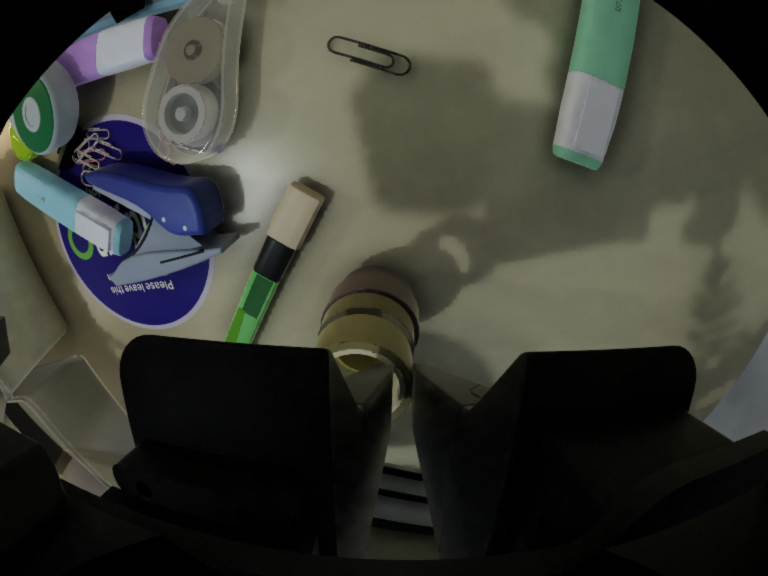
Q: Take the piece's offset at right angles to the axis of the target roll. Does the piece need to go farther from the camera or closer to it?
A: Farther from the camera, by 8.0 mm.

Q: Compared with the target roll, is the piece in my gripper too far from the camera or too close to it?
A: It's too close to the camera.

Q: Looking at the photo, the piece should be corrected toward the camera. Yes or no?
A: No

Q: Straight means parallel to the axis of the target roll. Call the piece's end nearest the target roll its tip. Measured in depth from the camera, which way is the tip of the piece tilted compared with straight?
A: Away from the camera

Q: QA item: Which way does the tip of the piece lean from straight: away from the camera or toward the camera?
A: The tip leans 6.8° away from the camera.
